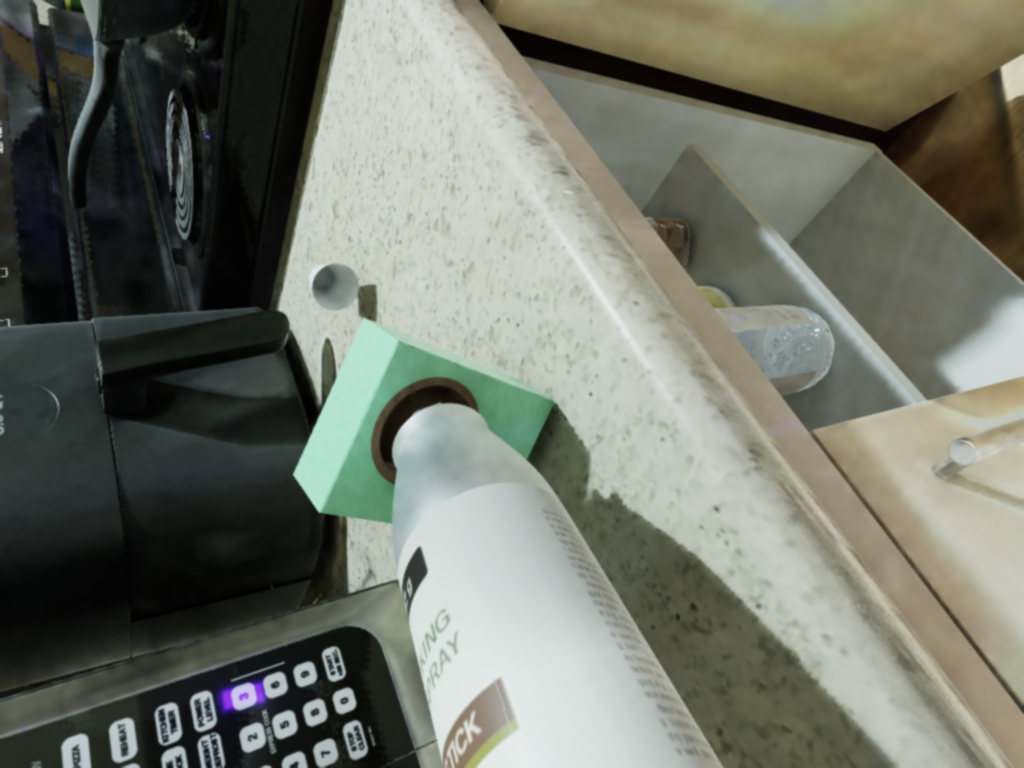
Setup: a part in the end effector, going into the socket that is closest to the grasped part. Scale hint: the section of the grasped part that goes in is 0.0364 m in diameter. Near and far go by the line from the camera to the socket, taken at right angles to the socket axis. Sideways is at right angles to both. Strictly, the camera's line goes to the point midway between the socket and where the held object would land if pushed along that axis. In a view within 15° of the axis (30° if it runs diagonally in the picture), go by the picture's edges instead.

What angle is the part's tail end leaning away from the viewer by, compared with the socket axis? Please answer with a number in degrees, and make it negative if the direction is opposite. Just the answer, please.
-5
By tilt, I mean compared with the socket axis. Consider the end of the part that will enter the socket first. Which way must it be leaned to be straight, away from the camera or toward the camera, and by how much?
Toward the camera, 5°
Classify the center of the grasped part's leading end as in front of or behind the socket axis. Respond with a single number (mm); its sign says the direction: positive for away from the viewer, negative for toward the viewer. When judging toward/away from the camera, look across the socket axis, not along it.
-4.9
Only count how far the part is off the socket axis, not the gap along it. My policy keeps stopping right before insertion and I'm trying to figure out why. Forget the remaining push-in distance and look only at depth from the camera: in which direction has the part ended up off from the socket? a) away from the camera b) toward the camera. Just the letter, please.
b
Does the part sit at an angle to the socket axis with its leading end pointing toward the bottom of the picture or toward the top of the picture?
up
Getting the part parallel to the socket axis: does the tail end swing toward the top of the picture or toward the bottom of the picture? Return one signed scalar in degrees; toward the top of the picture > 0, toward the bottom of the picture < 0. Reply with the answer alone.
16
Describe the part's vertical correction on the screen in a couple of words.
Move it down
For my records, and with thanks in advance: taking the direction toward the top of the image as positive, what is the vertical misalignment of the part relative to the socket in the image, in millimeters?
+2.6 mm
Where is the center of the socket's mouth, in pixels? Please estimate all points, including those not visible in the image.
[428, 434]
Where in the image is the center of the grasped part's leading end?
[435, 431]
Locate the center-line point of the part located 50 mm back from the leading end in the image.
[471, 518]
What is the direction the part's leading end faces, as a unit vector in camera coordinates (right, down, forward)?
[-0.32, -0.48, 0.82]
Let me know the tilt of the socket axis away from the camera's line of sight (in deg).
38 degrees
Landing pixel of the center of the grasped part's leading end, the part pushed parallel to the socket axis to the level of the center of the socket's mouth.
[424, 422]
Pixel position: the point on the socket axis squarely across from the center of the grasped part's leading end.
[438, 443]
